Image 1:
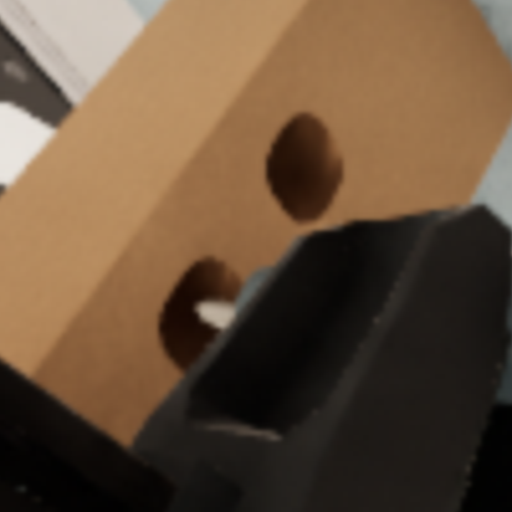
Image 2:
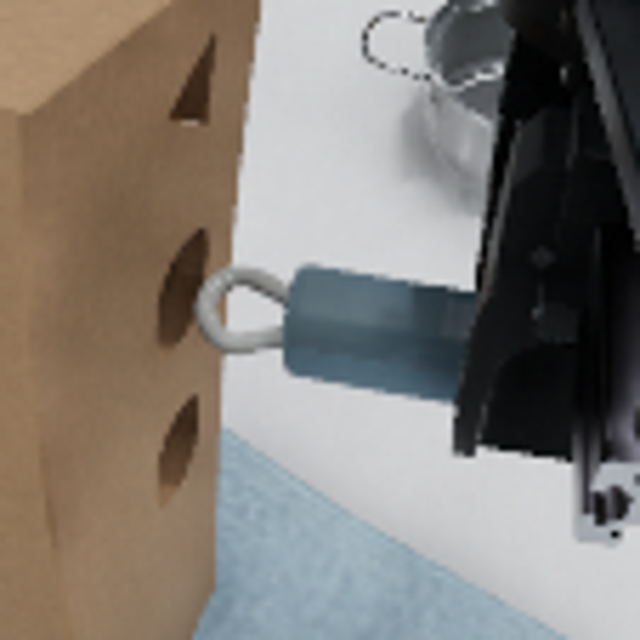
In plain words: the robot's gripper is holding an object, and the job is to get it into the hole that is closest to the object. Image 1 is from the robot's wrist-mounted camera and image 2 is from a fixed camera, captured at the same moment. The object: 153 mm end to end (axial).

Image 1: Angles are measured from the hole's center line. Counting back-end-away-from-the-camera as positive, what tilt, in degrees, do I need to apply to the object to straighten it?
9 degrees
